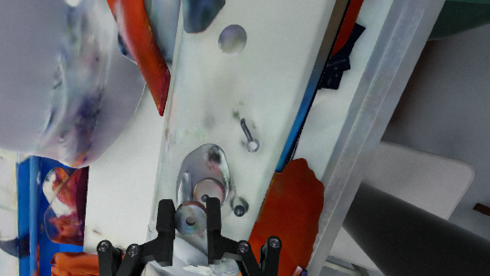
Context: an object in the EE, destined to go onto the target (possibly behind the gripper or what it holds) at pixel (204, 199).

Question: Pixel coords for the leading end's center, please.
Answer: [191, 215]

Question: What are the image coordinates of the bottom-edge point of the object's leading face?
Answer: [191, 231]

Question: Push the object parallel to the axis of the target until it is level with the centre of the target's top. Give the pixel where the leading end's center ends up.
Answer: [203, 201]

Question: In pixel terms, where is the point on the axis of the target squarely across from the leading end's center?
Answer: [192, 212]

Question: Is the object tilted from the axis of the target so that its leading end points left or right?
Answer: left

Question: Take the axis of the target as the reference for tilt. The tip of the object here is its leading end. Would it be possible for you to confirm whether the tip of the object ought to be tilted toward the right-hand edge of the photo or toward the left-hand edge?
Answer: It ought to be tilted toward the right-hand edge.

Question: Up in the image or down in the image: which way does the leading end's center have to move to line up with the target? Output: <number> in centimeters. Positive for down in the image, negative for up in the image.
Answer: -0.23

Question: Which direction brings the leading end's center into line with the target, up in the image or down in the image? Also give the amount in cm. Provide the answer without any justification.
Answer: 0.23 cm up
